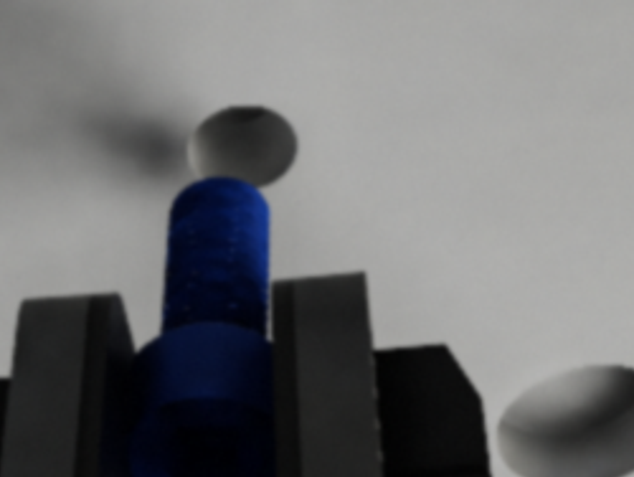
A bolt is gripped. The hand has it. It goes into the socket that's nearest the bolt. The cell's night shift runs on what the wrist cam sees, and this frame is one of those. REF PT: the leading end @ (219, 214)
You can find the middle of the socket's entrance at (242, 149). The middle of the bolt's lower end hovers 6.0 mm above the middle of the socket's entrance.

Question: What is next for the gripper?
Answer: Tilt the bolt's tail end 5° right and 2° away from the camera, pivoting on its leading end. Shift the bolt 3 mm right and 2 mm toward the camera. Then guide it straight in.
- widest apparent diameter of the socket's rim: 107 px
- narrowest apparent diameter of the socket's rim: 82 px
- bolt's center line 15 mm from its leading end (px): (214, 337)
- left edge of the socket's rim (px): (189, 156)
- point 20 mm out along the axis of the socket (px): (262, 313)
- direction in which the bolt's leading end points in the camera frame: [0.06, -0.67, 0.74]
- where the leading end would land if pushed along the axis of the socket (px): (214, 168)
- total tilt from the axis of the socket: 6°
